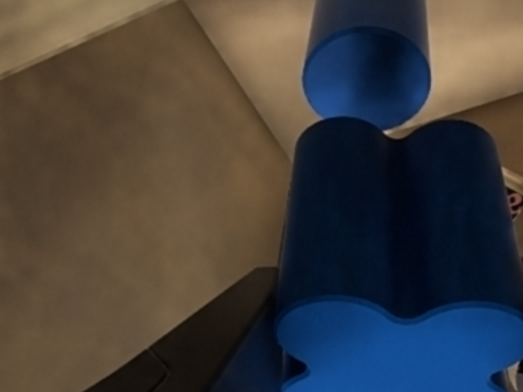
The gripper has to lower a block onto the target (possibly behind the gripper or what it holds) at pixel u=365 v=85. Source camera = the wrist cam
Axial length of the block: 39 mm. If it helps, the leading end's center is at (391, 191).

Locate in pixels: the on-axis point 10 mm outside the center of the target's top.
(364, 113)
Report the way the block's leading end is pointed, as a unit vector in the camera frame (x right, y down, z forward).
[0.07, -0.68, 0.73]
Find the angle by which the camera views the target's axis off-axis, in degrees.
35
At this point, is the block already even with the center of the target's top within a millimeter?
no
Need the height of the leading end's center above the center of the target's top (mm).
31.1
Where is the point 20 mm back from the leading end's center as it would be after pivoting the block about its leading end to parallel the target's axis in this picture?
(390, 272)
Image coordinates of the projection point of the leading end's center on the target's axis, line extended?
(361, 180)
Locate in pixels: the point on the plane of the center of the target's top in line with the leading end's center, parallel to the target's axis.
(391, 95)
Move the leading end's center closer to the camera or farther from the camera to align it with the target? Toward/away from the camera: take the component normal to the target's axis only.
closer
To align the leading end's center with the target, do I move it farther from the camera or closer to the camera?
closer
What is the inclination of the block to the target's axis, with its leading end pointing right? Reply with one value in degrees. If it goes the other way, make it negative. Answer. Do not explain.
-2
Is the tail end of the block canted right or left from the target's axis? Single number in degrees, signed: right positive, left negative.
+2
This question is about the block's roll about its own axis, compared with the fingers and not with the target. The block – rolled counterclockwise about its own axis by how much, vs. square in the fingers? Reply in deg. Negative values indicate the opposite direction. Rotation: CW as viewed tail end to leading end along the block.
-3
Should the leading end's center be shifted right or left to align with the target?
left
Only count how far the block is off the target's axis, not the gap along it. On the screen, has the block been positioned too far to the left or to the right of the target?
It has been positioned too far to the right.
